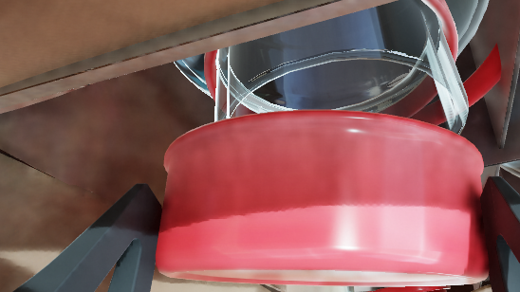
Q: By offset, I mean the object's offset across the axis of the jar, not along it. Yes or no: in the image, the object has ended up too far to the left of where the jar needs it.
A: Yes

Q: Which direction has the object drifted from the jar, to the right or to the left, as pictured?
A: It has drifted to the left.

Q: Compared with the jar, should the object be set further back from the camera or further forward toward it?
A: Further back

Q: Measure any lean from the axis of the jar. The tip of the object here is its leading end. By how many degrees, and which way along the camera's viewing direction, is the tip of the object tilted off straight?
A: 10° toward the camera

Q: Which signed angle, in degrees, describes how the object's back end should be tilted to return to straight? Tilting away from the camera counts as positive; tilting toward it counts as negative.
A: -10°

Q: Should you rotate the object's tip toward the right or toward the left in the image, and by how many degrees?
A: Toward the left, 7°
